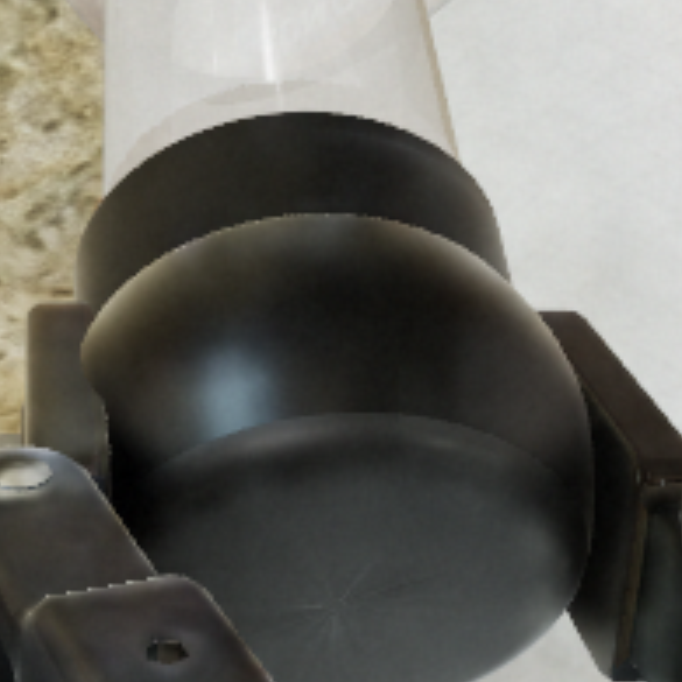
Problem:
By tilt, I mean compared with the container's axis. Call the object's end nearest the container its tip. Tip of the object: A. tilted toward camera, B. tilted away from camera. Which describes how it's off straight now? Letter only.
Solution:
B
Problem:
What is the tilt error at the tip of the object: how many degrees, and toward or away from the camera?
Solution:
4° away from the camera
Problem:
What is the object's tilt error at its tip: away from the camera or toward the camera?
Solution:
The tip is off by 4° away from the camera.
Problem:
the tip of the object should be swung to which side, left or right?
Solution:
right
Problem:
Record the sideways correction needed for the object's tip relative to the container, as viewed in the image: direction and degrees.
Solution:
Right, 2°
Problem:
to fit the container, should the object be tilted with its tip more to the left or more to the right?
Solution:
right
